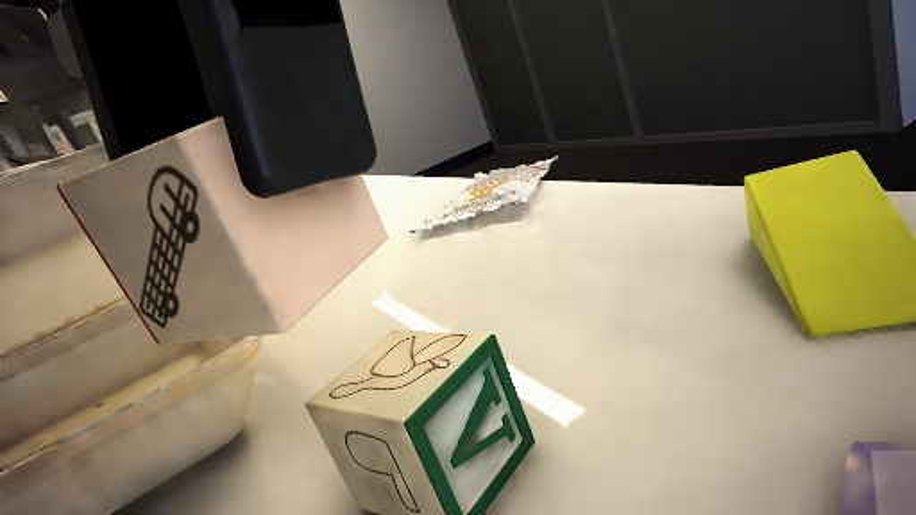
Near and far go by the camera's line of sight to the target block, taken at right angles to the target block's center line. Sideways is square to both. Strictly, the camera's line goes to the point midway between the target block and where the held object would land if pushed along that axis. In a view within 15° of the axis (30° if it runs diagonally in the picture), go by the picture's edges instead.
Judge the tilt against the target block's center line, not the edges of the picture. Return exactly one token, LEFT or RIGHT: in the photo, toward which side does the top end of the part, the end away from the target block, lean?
LEFT
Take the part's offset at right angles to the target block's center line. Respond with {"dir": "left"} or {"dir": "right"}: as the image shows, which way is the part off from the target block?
{"dir": "left"}
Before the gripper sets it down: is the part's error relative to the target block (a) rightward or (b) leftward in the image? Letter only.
b
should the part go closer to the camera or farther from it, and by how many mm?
farther from the camera, 12.0 mm
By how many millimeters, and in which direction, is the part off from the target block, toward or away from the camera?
12.0 mm toward the camera
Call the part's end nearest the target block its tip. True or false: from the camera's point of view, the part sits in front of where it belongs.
True
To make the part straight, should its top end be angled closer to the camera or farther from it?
It should be angled farther from the camera.
